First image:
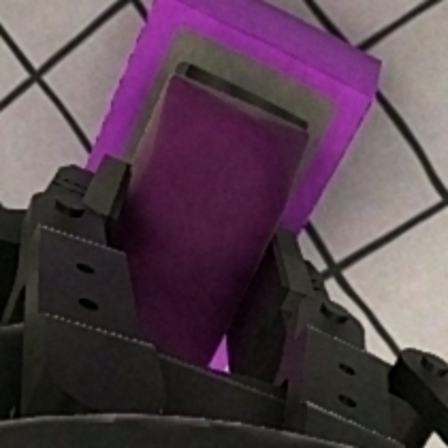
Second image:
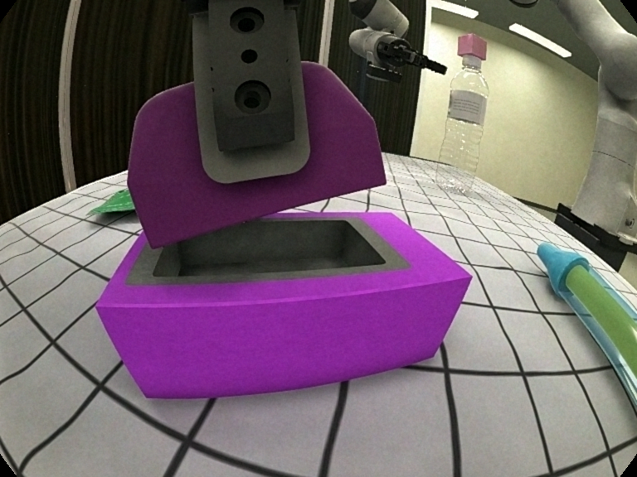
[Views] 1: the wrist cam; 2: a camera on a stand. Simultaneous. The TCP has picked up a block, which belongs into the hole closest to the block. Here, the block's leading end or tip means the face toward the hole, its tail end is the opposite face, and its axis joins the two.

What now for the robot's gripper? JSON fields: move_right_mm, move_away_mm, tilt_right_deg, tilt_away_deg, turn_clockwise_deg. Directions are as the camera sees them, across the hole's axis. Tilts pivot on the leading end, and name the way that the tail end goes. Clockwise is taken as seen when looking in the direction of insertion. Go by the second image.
{"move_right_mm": 0.9, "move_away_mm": -0.1, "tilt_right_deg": 16, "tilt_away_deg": -10, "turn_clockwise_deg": 1}

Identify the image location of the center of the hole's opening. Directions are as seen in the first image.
(190, 208)

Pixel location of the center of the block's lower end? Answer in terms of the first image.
(179, 225)

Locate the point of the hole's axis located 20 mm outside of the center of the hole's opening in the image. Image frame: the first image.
(167, 242)

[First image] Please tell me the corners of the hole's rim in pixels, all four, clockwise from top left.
(181, 57), (313, 124), (199, 341), (85, 282)

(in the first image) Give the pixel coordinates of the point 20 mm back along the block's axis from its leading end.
(181, 249)

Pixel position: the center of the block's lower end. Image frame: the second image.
(265, 205)

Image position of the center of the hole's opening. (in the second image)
(268, 242)

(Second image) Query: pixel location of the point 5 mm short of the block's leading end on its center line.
(261, 188)

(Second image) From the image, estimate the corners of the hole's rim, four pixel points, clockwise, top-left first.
(175, 224), (347, 220), (388, 263), (149, 277)

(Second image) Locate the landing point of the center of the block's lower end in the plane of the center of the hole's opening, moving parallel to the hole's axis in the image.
(265, 242)

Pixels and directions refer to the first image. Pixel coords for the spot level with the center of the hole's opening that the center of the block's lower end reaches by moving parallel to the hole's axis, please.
(192, 206)
